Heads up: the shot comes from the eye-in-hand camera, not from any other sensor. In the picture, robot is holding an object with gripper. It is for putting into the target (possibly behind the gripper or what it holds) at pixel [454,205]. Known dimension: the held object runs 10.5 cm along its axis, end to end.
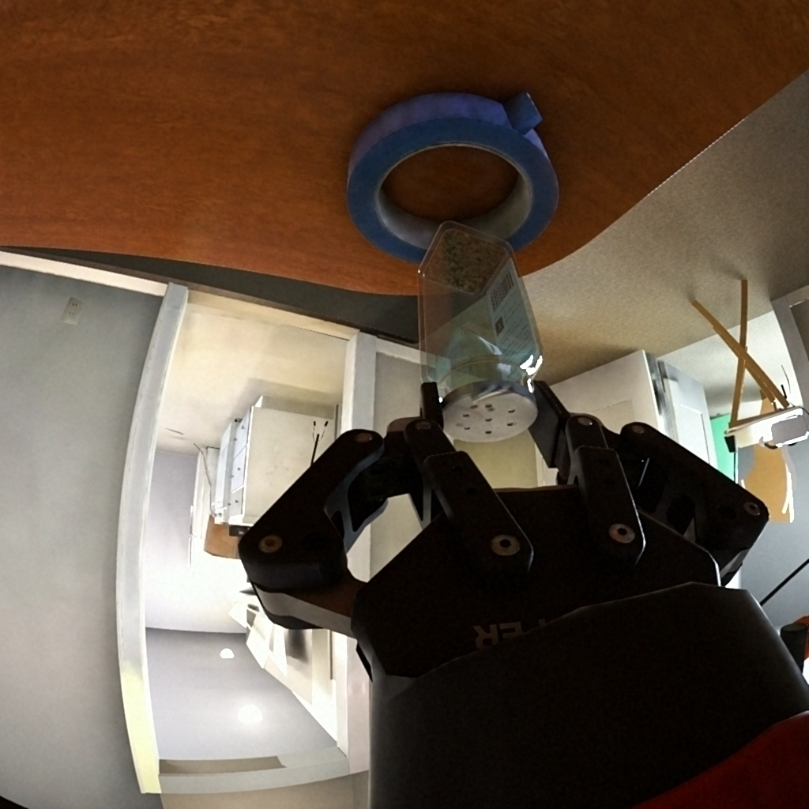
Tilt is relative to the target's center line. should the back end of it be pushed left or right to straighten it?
left

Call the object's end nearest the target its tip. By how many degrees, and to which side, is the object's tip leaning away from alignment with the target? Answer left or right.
2 degrees, left

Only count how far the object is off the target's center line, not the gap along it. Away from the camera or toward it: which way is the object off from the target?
away

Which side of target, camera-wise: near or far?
Far.

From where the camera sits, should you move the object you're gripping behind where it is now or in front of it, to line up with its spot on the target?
In front

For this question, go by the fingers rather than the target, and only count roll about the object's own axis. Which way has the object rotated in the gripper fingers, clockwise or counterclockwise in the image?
Clockwise

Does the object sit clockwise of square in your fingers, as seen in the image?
Yes

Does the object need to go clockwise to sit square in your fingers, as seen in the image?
No

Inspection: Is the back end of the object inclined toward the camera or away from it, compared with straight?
The back end is inclined 14° toward the camera.

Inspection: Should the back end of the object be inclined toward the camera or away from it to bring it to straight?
The back end should be inclined 14° away from the camera.

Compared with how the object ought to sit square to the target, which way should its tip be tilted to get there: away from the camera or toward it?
Toward it

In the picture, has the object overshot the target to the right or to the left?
It has overshot to the right.

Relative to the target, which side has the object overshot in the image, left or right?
Right
